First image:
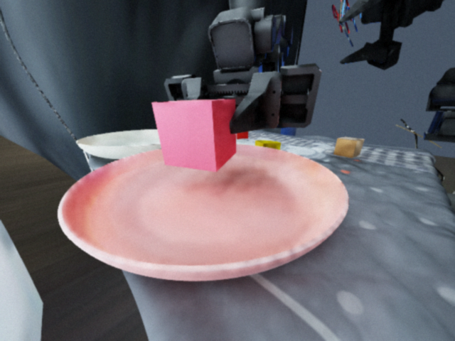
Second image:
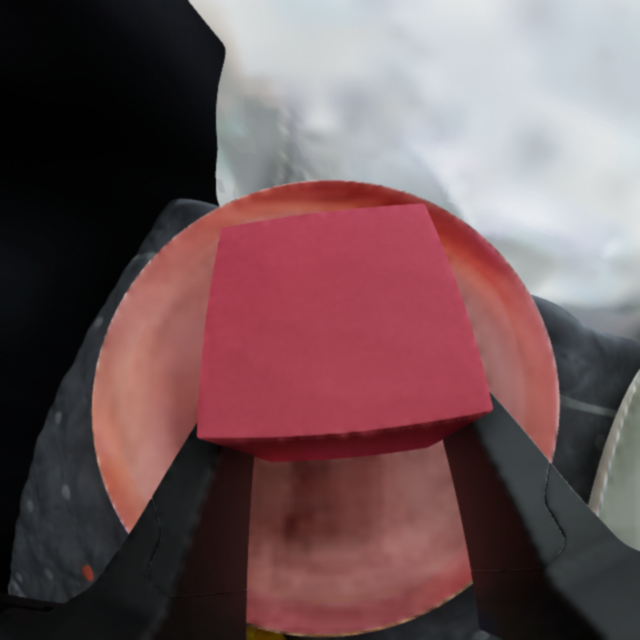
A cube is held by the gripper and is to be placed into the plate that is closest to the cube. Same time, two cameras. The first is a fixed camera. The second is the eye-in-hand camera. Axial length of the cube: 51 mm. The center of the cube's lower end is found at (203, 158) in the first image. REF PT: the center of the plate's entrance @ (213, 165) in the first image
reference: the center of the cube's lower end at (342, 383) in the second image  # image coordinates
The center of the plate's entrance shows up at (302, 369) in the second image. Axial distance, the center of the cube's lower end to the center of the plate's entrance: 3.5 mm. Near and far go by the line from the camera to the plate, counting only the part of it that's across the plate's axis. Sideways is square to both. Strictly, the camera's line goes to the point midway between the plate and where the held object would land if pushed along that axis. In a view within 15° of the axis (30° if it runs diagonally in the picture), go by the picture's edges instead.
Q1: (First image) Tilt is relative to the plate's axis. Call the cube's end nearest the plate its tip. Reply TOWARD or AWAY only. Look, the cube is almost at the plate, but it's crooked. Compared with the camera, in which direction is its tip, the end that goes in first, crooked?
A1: AWAY

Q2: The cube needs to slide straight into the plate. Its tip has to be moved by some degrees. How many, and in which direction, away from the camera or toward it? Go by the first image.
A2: 3 degrees, toward the camera.
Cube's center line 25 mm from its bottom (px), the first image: (200, 132)
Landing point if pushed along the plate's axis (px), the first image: (203, 161)
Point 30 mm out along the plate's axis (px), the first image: (212, 131)

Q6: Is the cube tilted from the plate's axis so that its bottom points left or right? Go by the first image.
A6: Right
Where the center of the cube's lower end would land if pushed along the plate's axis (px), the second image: (343, 385)
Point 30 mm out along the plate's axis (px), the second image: (284, 338)

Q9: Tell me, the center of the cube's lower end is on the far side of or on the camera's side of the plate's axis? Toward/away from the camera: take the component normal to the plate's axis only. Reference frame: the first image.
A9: Far side

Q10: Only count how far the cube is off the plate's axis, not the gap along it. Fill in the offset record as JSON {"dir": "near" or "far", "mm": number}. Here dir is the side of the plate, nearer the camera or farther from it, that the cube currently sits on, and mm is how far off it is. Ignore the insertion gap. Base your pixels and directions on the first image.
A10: {"dir": "far", "mm": 12.7}

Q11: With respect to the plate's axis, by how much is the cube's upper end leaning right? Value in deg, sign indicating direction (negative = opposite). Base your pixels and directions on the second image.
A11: 2
